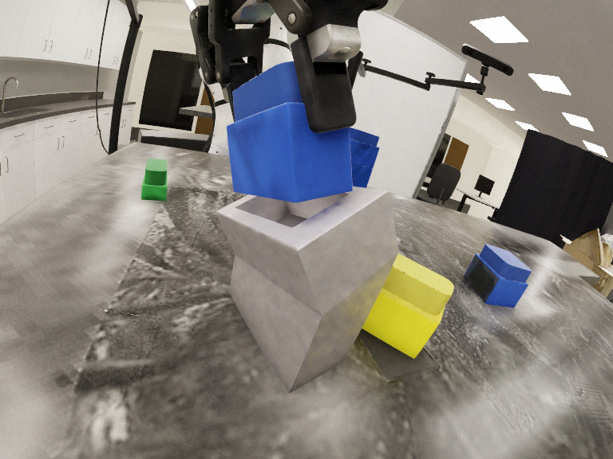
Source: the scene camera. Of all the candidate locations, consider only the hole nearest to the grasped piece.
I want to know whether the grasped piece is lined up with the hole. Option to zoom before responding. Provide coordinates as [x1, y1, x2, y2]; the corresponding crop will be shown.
[170, 10, 420, 260]
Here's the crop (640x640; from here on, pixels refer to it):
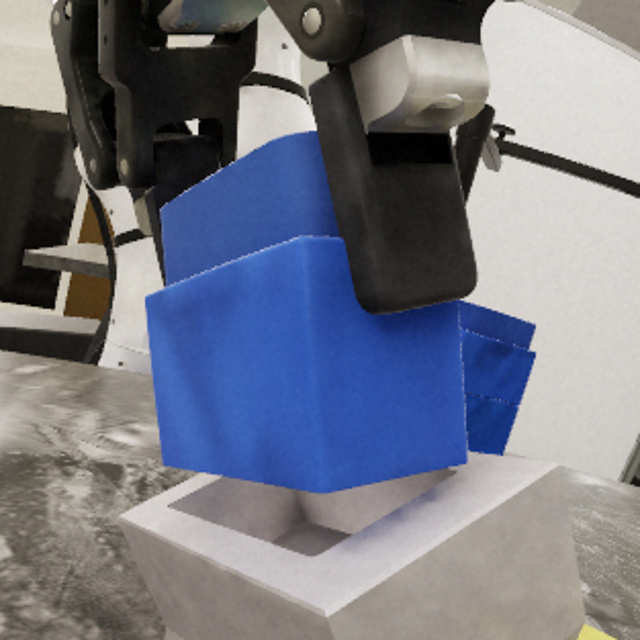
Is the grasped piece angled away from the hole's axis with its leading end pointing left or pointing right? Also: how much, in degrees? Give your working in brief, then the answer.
Leading end at (296, 463)
50 mm back along its center line: (273, 206)
If it were straight, that would be at (211, 214)
The difference has a component of 63.5 px right
At about 5.44 px/mm, that's 63.5 / 5.44 = 11.7 mm
Its tail end leans asin(11.7 / 50) = 14° that way, so its leading end points left
So: 14 degrees left
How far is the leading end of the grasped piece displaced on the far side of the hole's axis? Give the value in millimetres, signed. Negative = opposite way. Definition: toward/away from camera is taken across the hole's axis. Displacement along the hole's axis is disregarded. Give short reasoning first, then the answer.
Leading end at (296, 463), hole at (292, 489)
Gap along the axis ≈ 6.7 mm
Pushed straight in, it lands at (307, 493)
Its miss has a component of 8.8 px to the near side
Scale that way ≈ 1.55 px/mm
Offset = 8.8 / 1.55 = 5.7 mm
So: -5.7
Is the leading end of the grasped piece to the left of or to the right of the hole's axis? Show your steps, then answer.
Leading end at (296, 463), hole at (292, 489)
Gap along the axis ≈ 6.7 mm
Pushed straight in, it lands at (307, 493)
Its miss has a component of 12.5 px right
Scale that way ≈ 4.99 px/mm
Offset = 12.5 / 4.99 = 2.5 mm
So: right
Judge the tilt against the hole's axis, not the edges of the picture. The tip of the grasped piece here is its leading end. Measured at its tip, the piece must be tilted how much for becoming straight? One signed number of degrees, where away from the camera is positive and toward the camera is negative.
+7°
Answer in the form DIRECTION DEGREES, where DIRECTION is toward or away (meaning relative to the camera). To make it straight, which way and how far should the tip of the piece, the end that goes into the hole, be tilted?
away 7
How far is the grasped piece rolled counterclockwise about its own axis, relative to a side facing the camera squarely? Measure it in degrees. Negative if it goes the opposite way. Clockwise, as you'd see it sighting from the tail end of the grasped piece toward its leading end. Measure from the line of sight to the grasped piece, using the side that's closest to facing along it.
32
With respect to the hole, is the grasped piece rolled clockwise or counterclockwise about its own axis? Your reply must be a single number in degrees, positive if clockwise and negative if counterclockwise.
-2
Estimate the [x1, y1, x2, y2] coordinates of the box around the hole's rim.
[165, 447, 460, 558]
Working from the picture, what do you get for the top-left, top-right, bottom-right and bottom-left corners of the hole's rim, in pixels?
(165, 506), (279, 447), (460, 470), (313, 558)
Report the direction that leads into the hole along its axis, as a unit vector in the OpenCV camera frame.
[0.29, 0.86, 0.42]
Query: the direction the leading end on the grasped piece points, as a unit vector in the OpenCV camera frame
[0.08, 0.96, 0.28]
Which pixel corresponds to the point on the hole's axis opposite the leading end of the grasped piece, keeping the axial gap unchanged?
(282, 460)
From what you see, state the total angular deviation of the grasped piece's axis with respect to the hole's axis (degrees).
15
